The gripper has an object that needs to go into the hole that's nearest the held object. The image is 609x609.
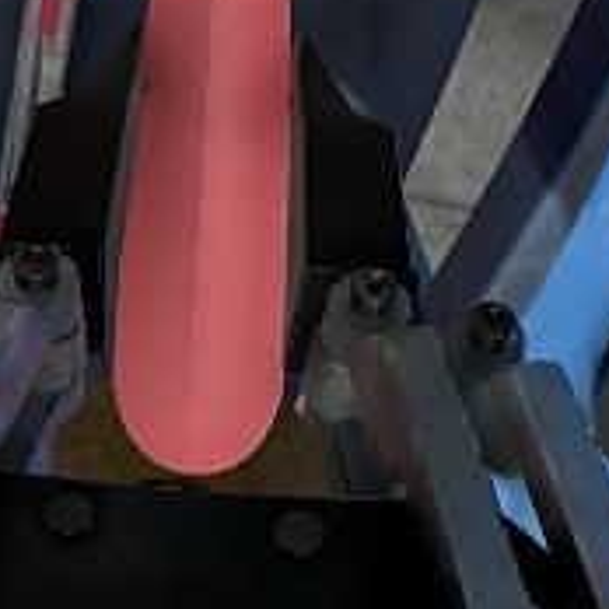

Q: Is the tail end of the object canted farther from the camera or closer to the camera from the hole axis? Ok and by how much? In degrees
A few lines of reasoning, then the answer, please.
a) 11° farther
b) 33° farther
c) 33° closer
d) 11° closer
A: If it were straight, the object would be seen about 41° from end-on
It's seen about 52° from end-on
Its tail end leans 52 - 41 = 11° farther from the camera, so its leading end points closer to the camera
So: a
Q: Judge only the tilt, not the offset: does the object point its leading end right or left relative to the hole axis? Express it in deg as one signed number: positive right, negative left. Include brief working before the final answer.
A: Leading end at (192, 456)
50 mm back along its center line: (203, 226)
If it were straight, that would be at (247, 261)
The difference has a component of 54.1 px left
At about 5.98 px/mm, that's 54.1 / 5.98 = 9.0 mm
Its tail end leans asin(9.0 / 50) = 10° that way, so its leading end points right
So: 10
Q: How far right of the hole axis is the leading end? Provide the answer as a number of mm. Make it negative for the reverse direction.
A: -2.0
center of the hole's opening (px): (191, 494)
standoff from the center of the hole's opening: 15.2 mm
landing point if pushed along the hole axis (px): (179, 501)
